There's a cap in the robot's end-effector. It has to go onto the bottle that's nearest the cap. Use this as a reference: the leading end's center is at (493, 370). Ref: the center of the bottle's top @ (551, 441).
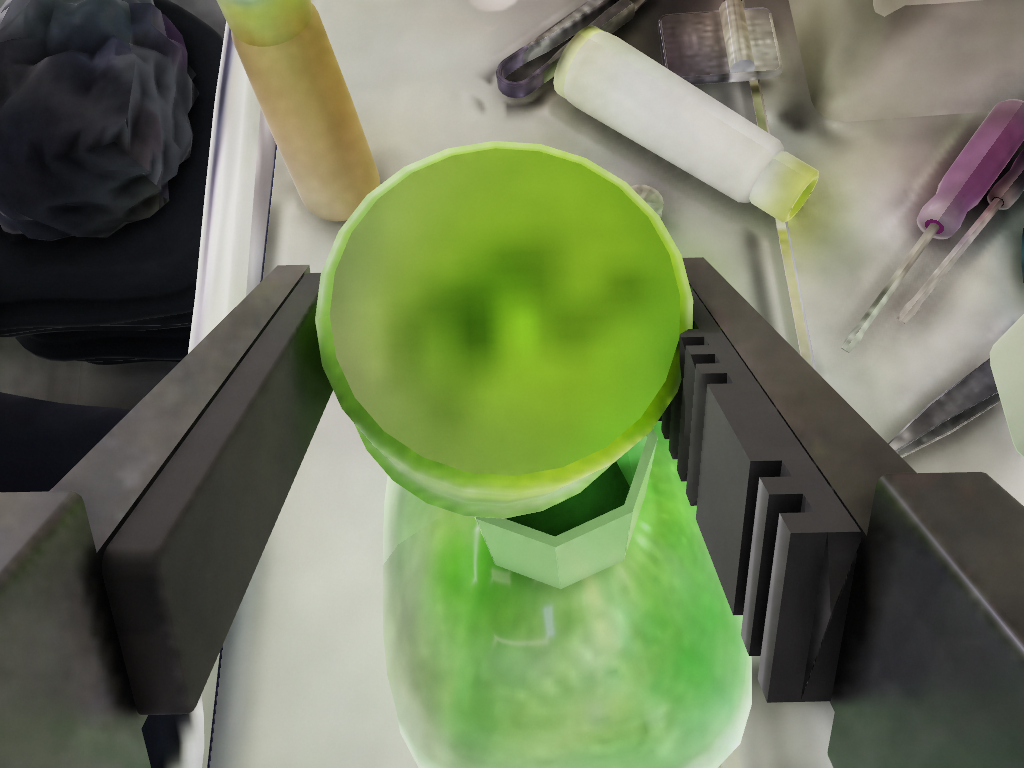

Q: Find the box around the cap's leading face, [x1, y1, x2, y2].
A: [347, 234, 639, 519]
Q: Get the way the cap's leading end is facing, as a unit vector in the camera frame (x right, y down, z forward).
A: [0.00, 0.21, 0.98]
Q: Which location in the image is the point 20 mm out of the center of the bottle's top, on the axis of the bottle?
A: (546, 384)
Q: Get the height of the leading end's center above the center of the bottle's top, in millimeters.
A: 19.8
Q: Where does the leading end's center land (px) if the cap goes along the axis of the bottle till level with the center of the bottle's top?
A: (505, 428)
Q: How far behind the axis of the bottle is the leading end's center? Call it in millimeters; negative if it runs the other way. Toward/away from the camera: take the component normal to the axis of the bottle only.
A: 3.1
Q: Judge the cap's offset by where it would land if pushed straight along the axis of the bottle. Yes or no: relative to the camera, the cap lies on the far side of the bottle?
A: Yes
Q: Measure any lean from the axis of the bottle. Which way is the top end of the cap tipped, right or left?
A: It's tipped right.
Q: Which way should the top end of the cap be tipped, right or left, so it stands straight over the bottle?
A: It should be tipped left.
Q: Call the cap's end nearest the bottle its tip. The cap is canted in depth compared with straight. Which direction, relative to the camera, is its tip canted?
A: Away from the camera
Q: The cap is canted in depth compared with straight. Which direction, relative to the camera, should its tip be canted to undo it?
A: Toward the camera
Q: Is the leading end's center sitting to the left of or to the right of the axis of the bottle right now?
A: left
